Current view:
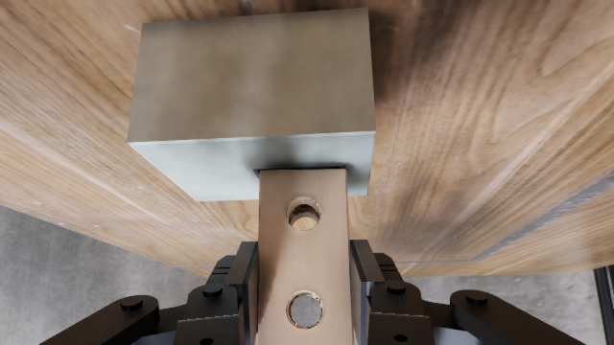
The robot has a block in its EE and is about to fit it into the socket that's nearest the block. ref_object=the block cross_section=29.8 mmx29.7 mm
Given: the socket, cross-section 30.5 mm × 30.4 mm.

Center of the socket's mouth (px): (303, 181)
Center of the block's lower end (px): (304, 181)
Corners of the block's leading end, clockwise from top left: (259, 169), (346, 167), (342, 192), (268, 193)
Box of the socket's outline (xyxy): [256, 166, 343, 194]
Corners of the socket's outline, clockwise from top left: (256, 170), (342, 166), (343, 191), (270, 194)
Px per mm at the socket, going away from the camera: 0.8
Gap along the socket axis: 2.2 mm
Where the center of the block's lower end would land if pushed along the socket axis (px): (304, 176)
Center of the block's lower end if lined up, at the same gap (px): (303, 187)

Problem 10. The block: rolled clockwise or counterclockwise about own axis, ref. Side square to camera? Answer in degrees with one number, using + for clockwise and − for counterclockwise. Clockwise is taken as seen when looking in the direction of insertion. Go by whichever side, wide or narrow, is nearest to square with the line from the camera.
-1

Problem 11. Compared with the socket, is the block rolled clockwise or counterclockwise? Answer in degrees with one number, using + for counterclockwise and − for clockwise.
-4

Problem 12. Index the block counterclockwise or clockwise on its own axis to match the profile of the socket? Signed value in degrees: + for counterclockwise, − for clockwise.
4

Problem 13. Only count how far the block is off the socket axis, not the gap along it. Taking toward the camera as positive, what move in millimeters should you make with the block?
-6.5 mm

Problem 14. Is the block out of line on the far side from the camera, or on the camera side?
On the camera side, 6.5 mm.

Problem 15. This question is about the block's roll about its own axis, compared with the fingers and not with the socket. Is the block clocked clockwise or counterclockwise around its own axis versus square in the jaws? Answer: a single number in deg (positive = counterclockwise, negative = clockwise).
1

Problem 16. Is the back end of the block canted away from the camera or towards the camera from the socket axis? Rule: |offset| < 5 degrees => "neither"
neither
